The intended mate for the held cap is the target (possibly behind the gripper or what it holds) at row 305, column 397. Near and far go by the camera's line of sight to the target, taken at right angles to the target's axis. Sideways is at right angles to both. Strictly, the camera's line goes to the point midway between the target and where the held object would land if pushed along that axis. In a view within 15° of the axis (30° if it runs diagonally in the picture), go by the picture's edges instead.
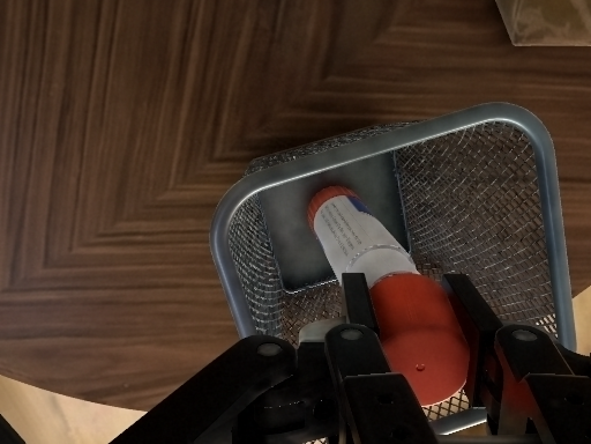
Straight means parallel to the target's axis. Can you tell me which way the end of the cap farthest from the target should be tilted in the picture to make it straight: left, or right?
Right
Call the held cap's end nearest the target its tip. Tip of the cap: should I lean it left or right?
Left.
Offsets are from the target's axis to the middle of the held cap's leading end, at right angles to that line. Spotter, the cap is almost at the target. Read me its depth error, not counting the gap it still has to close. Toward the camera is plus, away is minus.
+1.5 mm
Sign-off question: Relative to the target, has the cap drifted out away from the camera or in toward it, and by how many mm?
In toward the camera, 1.5 mm
